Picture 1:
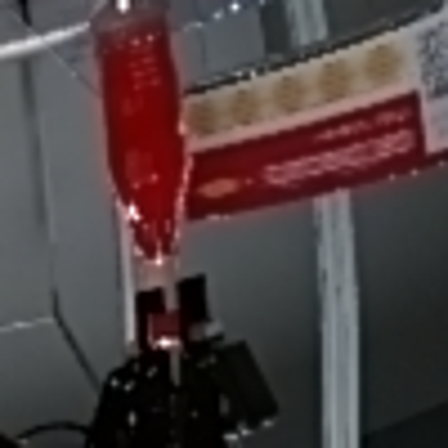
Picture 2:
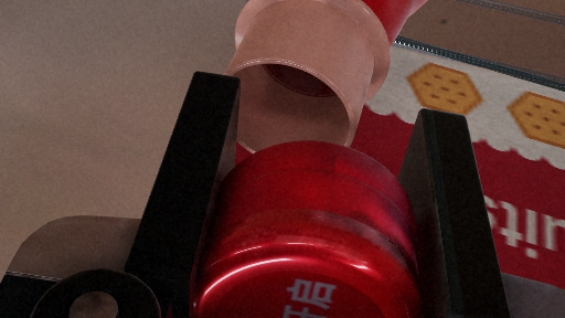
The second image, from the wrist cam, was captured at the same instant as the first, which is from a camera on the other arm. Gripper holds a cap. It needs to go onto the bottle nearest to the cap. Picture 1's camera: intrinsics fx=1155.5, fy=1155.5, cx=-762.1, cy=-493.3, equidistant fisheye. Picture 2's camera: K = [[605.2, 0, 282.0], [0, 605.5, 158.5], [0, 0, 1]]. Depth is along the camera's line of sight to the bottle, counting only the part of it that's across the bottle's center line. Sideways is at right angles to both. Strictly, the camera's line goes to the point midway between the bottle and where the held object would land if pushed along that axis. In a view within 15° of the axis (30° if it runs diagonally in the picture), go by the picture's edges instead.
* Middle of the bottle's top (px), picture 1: (158, 283)
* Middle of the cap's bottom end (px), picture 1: (171, 311)
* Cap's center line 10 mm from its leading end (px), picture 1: (171, 327)
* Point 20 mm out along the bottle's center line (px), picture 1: (160, 314)
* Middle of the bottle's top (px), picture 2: (283, 118)
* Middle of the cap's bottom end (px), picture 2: (312, 221)
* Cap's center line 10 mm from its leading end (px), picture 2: (306, 274)
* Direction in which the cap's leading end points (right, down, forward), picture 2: [0.11, -0.58, 0.81]
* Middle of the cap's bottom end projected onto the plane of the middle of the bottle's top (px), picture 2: (339, 130)
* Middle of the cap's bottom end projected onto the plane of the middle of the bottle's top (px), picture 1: (169, 282)

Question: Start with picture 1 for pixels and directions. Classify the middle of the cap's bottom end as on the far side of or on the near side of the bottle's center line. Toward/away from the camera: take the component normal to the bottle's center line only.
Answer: Near side

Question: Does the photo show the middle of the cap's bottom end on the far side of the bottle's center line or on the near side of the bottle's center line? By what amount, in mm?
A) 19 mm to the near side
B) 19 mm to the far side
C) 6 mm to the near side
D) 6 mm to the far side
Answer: C

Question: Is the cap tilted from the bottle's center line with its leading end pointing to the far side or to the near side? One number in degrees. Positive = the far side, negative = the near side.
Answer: 15

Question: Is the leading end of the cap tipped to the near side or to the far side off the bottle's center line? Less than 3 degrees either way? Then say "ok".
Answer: Far side

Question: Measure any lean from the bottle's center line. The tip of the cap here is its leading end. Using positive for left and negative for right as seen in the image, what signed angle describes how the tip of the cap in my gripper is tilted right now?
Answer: -3°

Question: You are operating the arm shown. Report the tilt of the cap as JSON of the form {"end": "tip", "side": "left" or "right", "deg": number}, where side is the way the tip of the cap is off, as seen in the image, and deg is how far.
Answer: {"end": "tip", "side": "right", "deg": 3}

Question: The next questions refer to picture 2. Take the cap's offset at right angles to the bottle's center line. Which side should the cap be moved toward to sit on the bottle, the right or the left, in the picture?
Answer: left

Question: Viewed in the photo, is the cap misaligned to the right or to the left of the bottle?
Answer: Right
